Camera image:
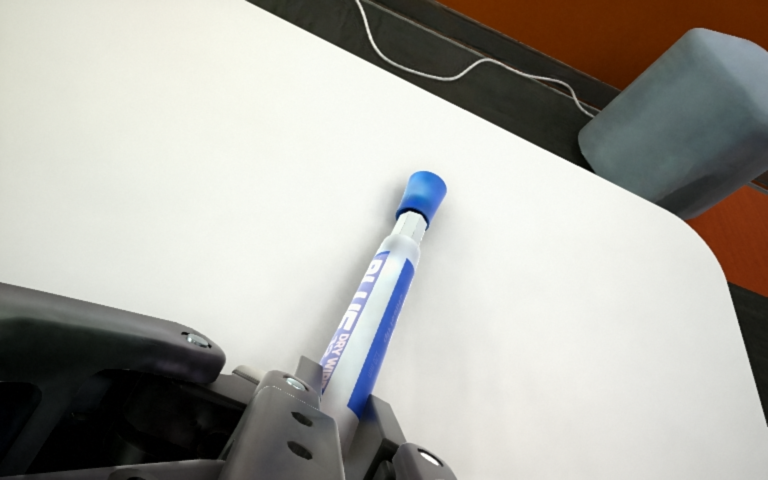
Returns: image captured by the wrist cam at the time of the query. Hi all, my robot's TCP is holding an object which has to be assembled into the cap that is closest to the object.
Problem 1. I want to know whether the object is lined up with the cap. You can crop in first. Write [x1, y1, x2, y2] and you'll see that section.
[320, 170, 470, 320]
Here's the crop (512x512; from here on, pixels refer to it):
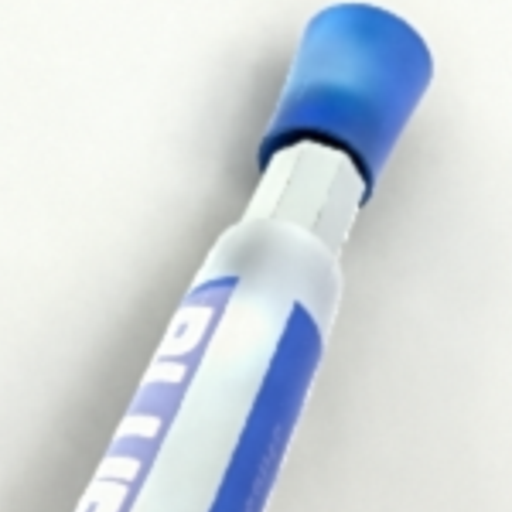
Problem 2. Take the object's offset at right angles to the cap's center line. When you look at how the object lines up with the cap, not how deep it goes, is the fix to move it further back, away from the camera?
Yes
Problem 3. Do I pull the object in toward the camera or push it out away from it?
Push it out away from the camera, 2 mm.
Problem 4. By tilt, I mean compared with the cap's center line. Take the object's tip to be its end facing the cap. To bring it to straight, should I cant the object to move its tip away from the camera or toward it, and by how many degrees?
Tip toward the camera, 11°
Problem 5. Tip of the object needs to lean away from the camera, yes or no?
No
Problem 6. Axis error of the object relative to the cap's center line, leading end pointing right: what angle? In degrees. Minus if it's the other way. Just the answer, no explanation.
0
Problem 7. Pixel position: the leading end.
(315, 184)
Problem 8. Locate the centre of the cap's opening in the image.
(315, 171)
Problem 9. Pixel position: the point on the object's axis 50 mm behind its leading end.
(196, 456)
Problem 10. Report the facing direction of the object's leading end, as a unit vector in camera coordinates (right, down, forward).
[0.29, -0.58, 0.76]
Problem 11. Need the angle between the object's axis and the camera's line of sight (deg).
37°
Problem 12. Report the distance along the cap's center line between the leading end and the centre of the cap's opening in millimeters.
4 mm
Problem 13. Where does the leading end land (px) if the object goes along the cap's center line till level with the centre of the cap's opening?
(324, 163)
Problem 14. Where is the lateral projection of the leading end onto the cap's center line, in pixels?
(305, 191)
